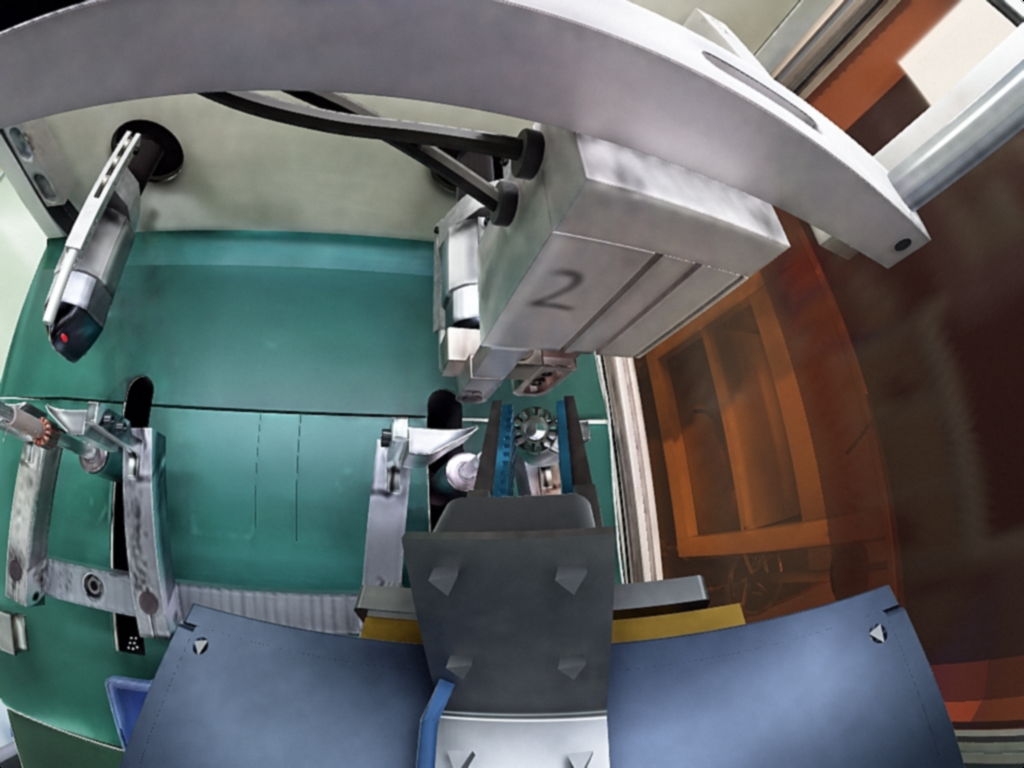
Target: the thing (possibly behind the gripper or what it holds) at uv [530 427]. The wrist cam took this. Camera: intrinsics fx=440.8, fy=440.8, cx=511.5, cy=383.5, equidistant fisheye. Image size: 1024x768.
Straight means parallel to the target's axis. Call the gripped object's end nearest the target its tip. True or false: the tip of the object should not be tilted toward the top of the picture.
True
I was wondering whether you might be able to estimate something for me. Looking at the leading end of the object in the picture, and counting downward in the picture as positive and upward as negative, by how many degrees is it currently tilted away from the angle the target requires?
-7°
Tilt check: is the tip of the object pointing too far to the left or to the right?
right
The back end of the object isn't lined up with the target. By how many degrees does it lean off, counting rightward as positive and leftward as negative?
-23°
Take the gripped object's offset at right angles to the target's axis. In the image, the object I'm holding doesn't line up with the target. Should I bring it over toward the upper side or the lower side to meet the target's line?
upper
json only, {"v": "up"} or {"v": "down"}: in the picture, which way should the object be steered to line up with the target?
{"v": "up"}
